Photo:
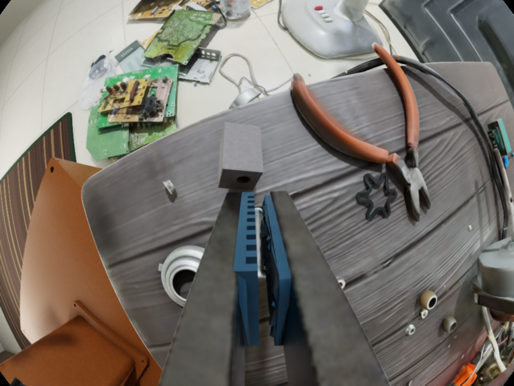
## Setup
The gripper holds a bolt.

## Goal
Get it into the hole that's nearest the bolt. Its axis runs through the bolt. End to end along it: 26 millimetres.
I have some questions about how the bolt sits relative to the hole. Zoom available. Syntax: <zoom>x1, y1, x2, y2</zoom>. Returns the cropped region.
<zoom>160, 140, 320, 300</zoom>
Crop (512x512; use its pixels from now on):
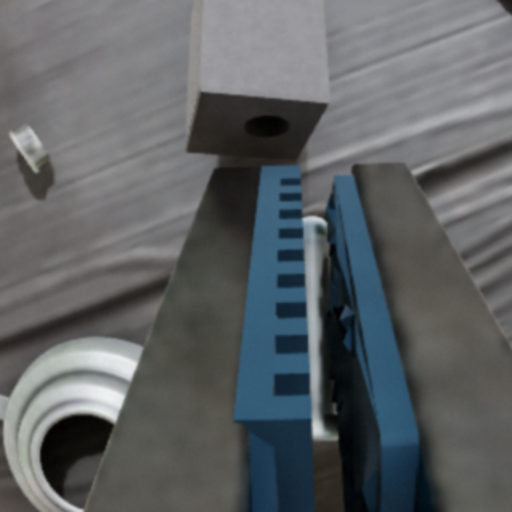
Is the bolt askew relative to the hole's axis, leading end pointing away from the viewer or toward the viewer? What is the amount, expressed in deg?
0 deg
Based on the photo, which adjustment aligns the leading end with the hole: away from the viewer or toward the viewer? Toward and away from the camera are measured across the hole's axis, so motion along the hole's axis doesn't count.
Toward
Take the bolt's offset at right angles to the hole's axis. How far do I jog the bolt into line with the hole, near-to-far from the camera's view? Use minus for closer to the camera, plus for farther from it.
-13.7 mm
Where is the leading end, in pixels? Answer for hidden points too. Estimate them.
[310, 220]
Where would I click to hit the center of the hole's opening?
[266, 126]
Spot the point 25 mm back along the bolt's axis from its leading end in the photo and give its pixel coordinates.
[316, 431]
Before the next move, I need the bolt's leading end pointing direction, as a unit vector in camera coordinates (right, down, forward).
[-0.03, -0.91, 0.42]
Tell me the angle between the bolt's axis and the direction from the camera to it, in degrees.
69 deg
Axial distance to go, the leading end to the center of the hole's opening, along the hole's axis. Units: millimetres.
5.7 mm
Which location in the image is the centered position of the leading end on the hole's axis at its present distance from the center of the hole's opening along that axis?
[267, 175]
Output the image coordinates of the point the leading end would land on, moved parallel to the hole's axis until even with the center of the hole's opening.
[308, 177]
